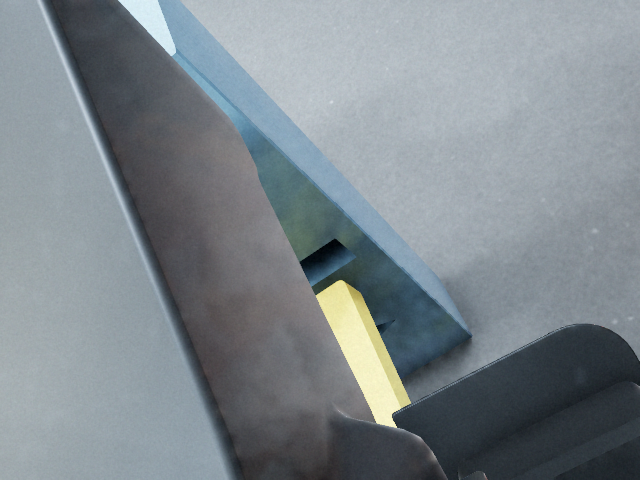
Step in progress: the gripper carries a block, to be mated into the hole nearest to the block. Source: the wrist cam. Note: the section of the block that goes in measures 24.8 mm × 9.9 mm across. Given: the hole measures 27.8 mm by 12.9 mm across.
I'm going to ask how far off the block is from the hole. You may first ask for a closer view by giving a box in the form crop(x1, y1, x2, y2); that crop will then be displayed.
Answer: crop(210, 210, 400, 400)
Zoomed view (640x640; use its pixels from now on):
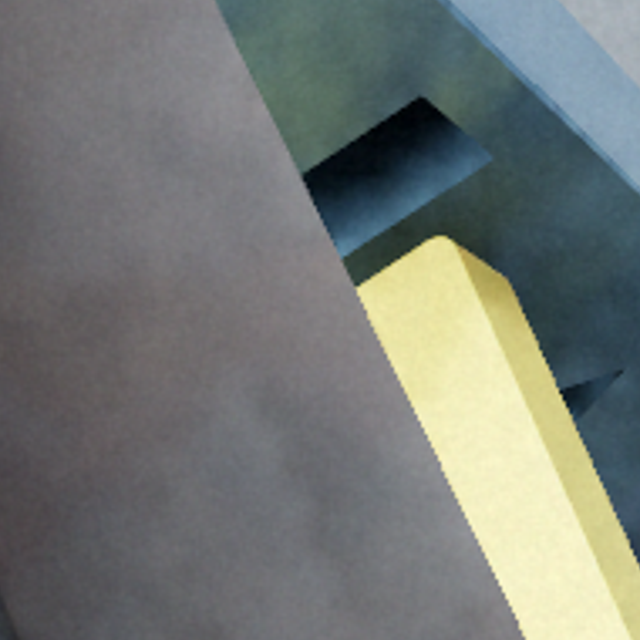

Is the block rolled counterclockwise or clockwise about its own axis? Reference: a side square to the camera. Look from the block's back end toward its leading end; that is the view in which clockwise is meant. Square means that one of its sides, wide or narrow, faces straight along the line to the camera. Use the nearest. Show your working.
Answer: Across its leading end, its midline runs from (234, 400) to (474, 246)
Square to the camera, that would run from (214, 382) to (490, 267)
So it's rolled about 21° counterclockwise
So: counterclockwise

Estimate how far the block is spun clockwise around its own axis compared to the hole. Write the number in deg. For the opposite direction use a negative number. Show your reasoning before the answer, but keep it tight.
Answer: Across its leading end, its midline runs from (234, 400) to (474, 246)
Matched to the hole, that would run from (232, 399) to (476, 248)
So it's rolled about 2° counterclockwise
So: -2

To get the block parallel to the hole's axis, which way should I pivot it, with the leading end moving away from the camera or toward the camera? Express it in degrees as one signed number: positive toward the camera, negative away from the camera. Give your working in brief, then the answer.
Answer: If it were straight, the block would be seen about 61° from end-on
It's seen about 62° from end-on
Its back end leans 62 - 61 = 1° away from the camera, so its leading end points toward the camera
So: -1

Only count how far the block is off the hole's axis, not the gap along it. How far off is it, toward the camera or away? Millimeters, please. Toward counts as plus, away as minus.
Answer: -13.0 mm
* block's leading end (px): (352, 324)
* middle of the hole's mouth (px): (313, 223)
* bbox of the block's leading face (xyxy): [202, 227, 501, 414]
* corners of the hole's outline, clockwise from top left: (126, 290), (421, 94), (495, 158), (214, 340)
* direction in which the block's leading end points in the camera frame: [-0.34, -0.76, 0.55]
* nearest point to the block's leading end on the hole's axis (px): (323, 248)
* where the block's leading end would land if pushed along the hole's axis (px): (342, 301)
